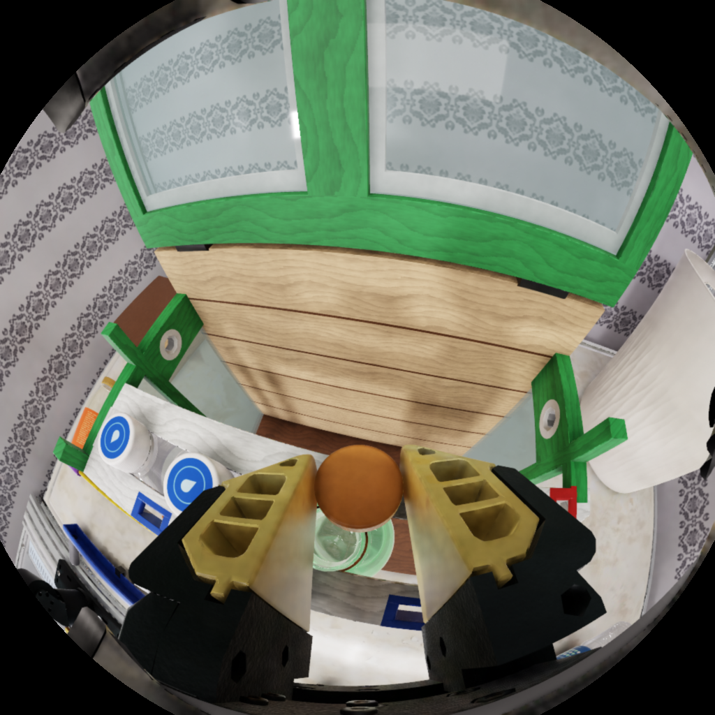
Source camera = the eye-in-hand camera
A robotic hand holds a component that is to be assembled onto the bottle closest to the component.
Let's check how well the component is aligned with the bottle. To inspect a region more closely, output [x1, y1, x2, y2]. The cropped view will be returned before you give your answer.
[240, 390, 480, 630]
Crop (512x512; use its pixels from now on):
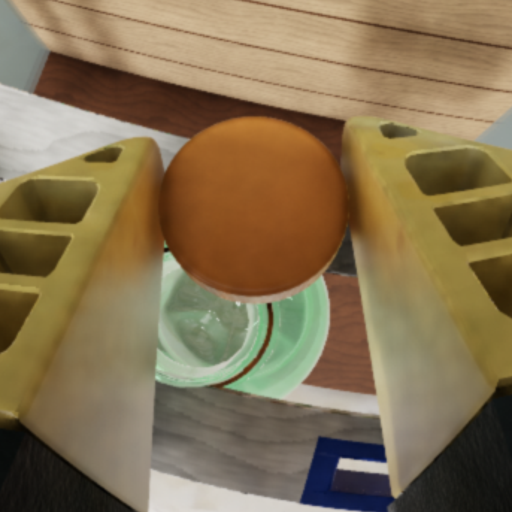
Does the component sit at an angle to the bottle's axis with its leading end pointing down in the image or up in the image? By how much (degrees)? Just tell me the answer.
down, 4.6°
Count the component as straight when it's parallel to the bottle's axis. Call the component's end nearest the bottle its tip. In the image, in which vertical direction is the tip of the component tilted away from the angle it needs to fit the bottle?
Down
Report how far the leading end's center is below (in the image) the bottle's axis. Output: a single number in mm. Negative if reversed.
-18.1
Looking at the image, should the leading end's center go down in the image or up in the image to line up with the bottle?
down
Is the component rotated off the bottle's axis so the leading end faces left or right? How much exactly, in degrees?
left, 0.2°
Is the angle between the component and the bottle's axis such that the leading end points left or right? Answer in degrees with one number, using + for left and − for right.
0.2
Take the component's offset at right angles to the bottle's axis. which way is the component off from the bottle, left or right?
right
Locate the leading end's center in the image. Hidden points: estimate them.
(254, 218)
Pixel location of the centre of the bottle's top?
(184, 319)
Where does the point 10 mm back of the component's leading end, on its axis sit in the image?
(253, 205)
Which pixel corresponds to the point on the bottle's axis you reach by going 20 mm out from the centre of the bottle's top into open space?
(164, 324)
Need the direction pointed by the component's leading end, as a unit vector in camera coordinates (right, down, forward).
[0.03, 0.64, 0.77]
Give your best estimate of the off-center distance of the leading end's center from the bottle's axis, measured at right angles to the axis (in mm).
21.7 mm
